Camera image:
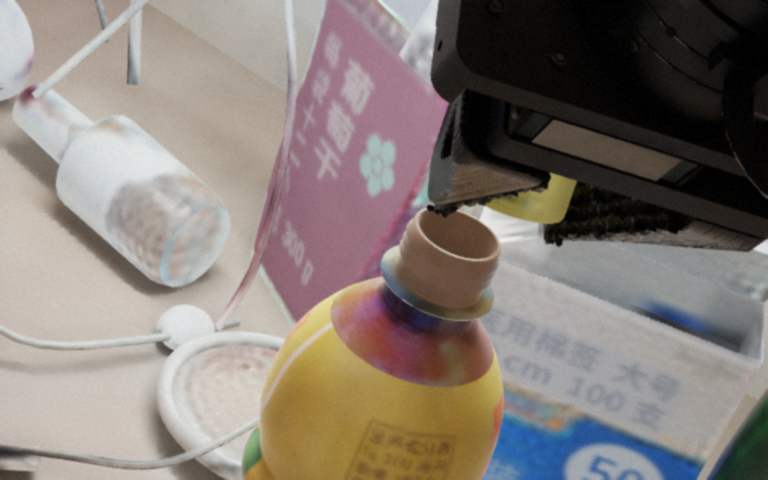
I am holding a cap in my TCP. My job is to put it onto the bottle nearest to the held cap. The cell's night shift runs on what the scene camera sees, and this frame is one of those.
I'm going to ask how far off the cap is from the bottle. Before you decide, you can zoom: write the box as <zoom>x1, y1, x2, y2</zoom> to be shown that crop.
<zoom>280, 80, 630, 430</zoom>
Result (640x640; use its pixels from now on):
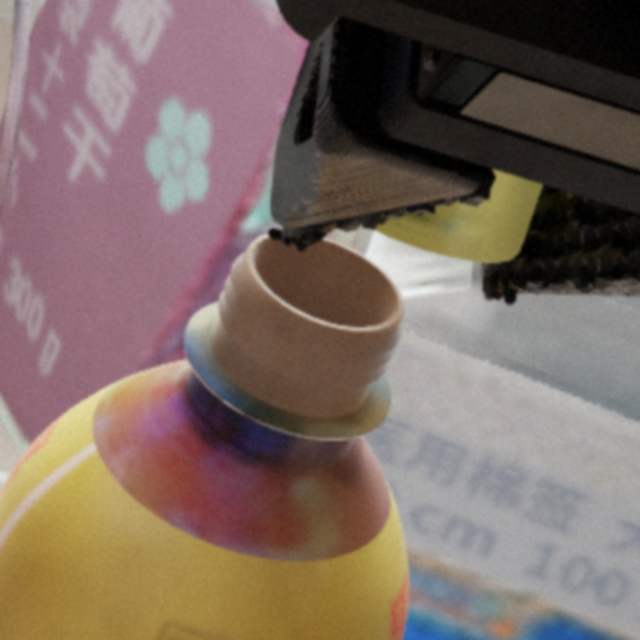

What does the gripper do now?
Tilt the cap's rear end 2.9° right and 12.2° towards the camera, pivoting on its bottom. Shift the cap 7.9 mm left and 15.3 mm away from the camera. Then push it straight on.
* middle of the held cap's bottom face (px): (414, 215)
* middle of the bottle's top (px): (325, 281)
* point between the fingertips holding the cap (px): (385, 218)
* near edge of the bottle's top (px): (307, 321)
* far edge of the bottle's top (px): (342, 243)
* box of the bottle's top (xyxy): [244, 231, 405, 333]
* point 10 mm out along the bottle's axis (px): (349, 226)
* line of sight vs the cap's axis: 74.1°
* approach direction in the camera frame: [-0.32, 0.79, 0.52]
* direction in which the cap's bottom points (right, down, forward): [-0.32, 0.89, 0.32]
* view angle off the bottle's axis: 60.1°

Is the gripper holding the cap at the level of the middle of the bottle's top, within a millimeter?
no
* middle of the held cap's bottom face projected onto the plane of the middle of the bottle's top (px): (353, 352)
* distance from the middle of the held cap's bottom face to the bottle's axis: 17.2 mm
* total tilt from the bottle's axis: 12.6°
